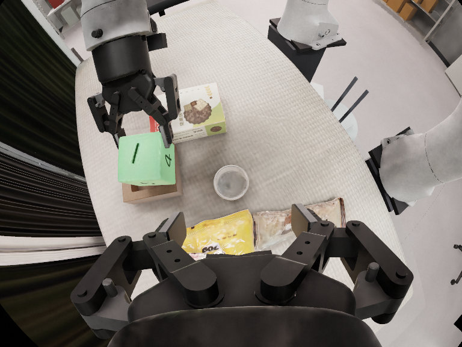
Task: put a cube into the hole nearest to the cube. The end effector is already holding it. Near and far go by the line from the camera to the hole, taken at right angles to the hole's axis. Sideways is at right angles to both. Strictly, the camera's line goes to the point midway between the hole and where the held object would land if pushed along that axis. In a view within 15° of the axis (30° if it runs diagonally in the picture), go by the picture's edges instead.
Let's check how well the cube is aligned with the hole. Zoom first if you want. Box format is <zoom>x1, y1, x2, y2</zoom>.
<zoom>100, 100, 230, 230</zoom>
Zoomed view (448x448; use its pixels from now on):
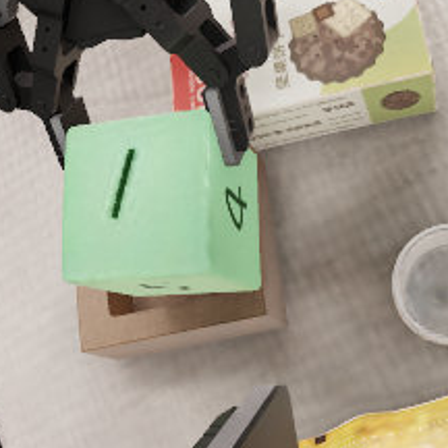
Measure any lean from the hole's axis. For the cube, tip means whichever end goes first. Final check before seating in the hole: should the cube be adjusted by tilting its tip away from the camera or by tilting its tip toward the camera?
It should be adjusted by tilting its tip 2.8° toward the camera.
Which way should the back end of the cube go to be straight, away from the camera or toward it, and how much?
Away from the camera, 2.8 degrees.
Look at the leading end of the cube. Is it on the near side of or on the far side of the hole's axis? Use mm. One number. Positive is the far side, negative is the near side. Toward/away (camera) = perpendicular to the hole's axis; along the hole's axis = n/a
-25
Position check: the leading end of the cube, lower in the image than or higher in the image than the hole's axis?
Higher
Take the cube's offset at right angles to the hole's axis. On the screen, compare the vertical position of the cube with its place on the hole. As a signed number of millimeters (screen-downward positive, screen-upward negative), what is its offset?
-18 mm
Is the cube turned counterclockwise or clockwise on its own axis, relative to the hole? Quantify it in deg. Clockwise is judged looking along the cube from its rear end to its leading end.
8.9° clockwise
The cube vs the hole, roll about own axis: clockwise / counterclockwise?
Clockwise
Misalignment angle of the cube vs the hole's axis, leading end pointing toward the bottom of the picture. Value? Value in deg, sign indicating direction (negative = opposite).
-4.9
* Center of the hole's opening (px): (158,243)
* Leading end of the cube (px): (193,225)
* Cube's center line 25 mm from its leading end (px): (173,215)
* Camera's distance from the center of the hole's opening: 38.1 cm
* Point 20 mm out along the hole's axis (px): (142,234)
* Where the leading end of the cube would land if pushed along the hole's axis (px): (210,237)
